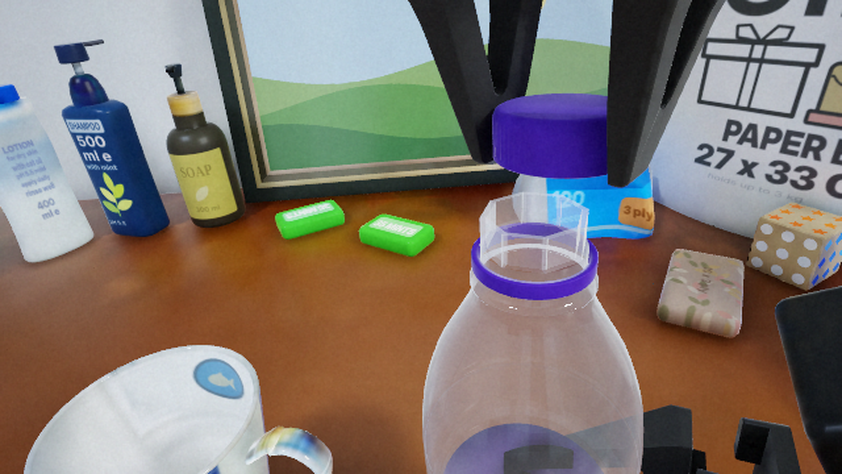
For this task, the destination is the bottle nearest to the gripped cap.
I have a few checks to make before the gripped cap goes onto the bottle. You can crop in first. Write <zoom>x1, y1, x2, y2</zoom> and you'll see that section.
<zoom>380, 30, 650, 300</zoom>
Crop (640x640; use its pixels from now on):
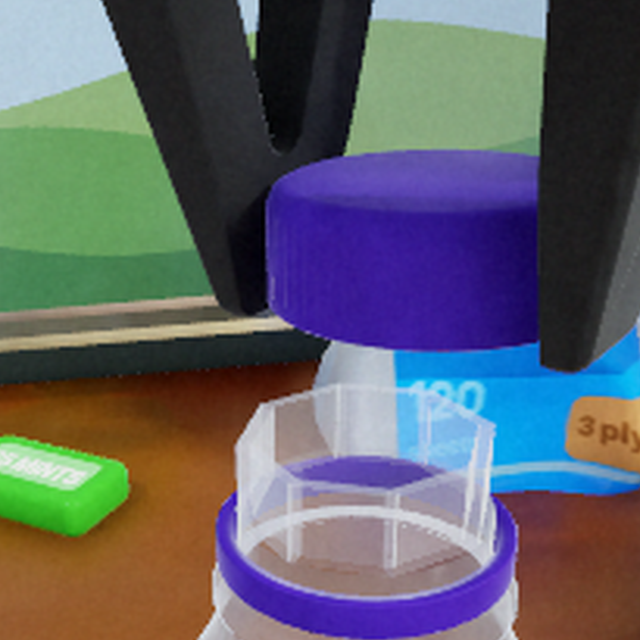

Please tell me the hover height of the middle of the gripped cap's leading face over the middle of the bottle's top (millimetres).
11.1 mm

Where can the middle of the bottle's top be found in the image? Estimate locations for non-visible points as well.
[365, 433]

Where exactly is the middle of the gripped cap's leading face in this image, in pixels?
[425, 300]

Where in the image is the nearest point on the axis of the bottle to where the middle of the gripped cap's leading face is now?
[369, 324]

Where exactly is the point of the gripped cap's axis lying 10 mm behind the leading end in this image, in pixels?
[433, 193]

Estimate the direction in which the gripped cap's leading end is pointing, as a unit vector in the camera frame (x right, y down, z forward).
[0.06, 0.89, 0.44]

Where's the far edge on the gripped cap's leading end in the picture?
[424, 258]

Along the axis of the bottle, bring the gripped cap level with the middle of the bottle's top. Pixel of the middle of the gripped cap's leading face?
[418, 406]

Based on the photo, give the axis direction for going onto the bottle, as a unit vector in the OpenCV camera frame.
[0.08, 0.87, 0.48]

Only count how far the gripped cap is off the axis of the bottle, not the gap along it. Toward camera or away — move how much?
6.5 mm toward the camera.

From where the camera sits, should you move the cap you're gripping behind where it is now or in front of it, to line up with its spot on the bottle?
In front

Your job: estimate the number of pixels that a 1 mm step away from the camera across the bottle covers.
4.6

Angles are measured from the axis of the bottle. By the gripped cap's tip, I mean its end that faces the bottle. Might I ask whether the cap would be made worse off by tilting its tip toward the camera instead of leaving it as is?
Yes

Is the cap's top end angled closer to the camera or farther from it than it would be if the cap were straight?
It's angled farther from the camera.

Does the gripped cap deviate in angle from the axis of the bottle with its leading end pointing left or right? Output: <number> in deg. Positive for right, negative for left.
-1
